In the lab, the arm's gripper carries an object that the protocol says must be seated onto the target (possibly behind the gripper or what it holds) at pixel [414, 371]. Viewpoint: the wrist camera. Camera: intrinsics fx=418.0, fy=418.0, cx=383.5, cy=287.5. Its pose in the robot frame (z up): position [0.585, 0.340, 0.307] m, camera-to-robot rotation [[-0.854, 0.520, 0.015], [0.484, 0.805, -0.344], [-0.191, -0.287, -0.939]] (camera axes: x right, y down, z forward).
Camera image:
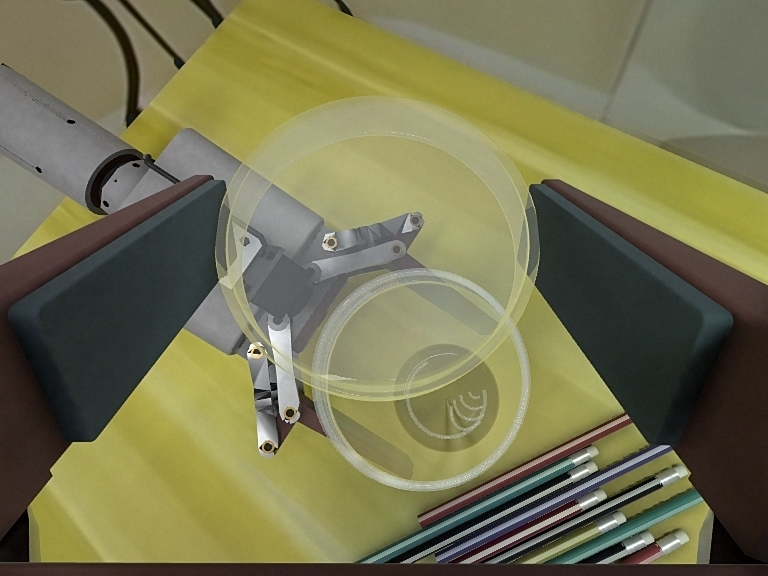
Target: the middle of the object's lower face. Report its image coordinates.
(378, 252)
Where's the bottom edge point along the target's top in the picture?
(417, 492)
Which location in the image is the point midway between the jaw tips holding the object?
(378, 210)
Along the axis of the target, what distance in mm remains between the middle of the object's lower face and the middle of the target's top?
Can't tell exactly from nearly end-on: roughly 21 to 35 mm. A look from the side would help.
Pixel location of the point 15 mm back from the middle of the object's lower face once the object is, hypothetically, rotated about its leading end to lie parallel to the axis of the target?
(364, 227)
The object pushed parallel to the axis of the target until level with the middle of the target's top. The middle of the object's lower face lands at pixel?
(398, 289)
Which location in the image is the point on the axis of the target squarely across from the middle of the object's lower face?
(397, 357)
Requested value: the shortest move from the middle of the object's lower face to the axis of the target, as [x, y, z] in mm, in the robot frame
[8.8, 25.0, 0.0]
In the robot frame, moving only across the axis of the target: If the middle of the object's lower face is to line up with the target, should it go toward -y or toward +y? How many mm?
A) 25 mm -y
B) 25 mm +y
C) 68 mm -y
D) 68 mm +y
B
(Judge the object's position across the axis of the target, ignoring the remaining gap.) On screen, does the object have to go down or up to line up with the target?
Down
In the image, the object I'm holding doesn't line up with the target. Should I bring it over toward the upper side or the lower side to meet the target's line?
lower
